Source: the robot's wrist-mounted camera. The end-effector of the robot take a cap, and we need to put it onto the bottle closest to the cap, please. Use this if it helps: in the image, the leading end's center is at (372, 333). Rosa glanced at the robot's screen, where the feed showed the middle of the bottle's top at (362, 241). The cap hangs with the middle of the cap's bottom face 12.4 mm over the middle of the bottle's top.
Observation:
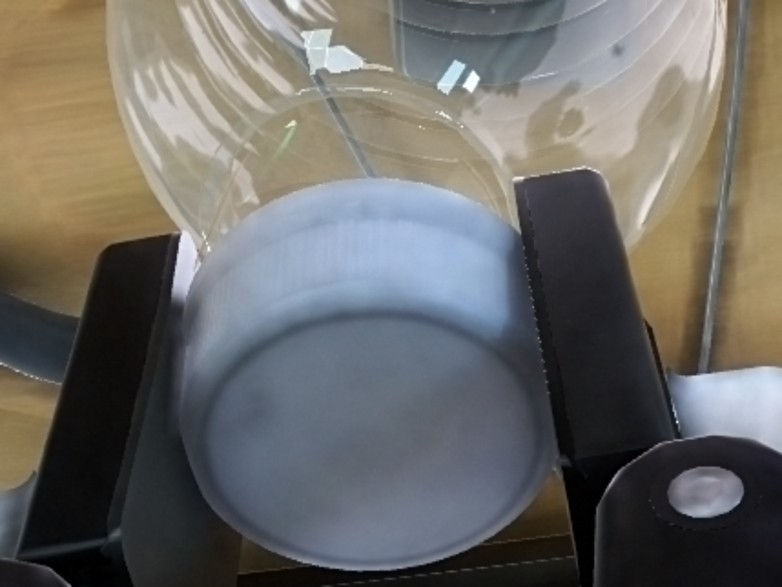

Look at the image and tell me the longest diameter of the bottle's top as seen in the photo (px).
337 px
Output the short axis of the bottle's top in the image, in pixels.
271 px
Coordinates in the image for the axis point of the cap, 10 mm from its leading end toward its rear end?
(374, 423)
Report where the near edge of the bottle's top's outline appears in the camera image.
(397, 98)
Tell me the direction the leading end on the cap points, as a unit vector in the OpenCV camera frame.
[-0.06, -0.57, 0.82]
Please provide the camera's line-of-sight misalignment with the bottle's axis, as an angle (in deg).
36°
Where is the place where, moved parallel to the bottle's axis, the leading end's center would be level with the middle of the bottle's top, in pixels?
(394, 240)
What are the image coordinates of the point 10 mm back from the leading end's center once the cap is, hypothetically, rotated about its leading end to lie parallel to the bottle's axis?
(351, 419)
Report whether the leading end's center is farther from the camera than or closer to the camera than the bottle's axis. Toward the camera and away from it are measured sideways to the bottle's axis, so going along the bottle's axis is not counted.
closer
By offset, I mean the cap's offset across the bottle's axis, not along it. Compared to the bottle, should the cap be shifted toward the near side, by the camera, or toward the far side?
Toward the far side, 0.9 mm.
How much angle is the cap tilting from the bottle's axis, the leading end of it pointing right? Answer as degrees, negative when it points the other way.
-9
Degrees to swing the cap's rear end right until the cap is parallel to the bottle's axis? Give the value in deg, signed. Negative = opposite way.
-9
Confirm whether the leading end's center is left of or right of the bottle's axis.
right
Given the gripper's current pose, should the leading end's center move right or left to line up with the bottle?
left
